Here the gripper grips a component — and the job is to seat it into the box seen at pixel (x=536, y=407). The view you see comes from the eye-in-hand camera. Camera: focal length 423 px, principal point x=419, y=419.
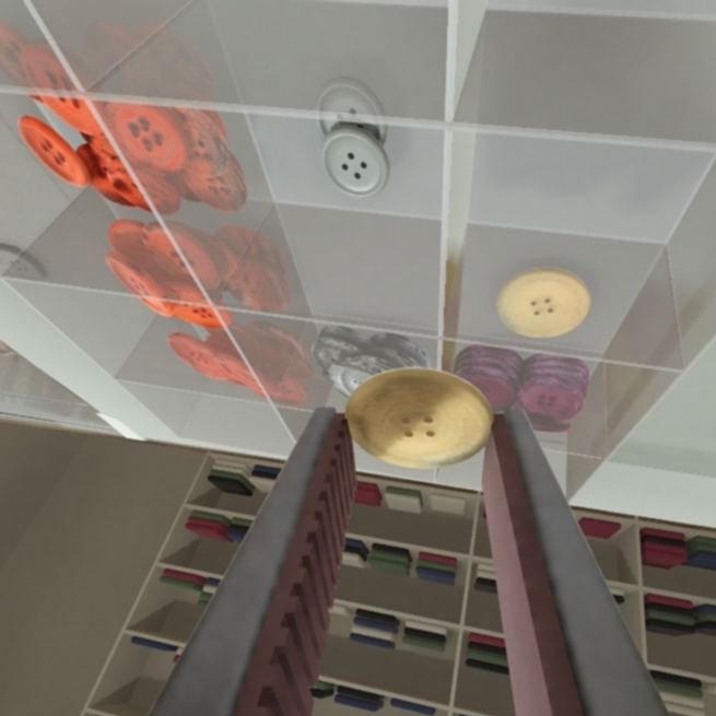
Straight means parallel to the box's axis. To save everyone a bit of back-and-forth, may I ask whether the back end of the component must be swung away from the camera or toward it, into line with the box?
Away

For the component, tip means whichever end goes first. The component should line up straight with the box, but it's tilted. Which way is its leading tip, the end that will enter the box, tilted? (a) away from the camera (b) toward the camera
a

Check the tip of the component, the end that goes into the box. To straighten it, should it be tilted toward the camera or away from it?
Toward the camera

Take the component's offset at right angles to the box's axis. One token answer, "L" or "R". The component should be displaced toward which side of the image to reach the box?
R

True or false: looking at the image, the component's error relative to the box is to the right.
False

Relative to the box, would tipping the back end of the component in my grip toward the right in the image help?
No

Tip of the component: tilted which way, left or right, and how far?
8° to the left

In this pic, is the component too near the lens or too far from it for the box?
Too near

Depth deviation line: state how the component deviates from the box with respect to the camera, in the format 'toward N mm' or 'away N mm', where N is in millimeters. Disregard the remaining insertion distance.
toward 29.3 mm

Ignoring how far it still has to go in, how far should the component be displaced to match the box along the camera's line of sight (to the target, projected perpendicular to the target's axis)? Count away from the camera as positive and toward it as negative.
+29.3 mm
